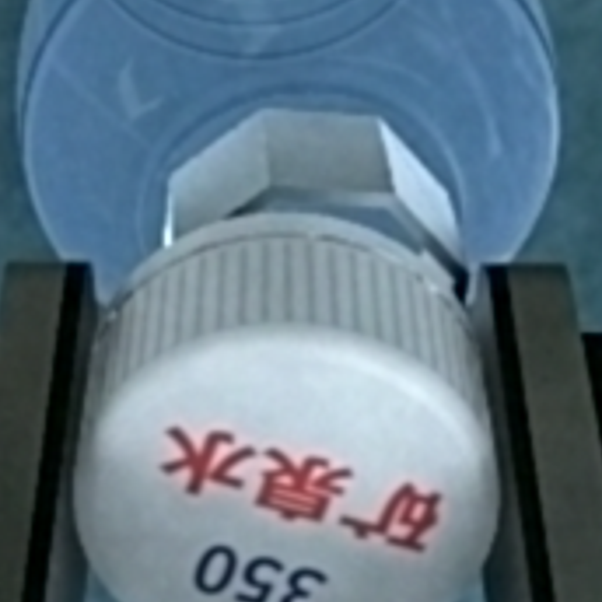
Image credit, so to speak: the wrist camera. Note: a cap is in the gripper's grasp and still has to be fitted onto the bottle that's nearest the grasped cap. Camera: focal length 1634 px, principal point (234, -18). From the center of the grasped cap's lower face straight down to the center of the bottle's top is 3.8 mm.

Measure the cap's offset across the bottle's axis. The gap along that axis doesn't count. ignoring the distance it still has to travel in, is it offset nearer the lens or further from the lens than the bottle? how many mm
further from the lens, 3.1 mm
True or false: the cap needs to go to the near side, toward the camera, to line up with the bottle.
True
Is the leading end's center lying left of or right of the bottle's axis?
Left
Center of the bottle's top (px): (314, 317)
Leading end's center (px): (284, 378)
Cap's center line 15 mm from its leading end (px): (285, 499)
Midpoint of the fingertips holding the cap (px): (284, 383)
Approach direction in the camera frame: [-0.03, -0.41, 0.91]
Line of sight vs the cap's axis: 37°
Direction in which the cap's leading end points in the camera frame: [0.02, -0.39, 0.92]
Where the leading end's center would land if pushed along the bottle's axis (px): (282, 350)
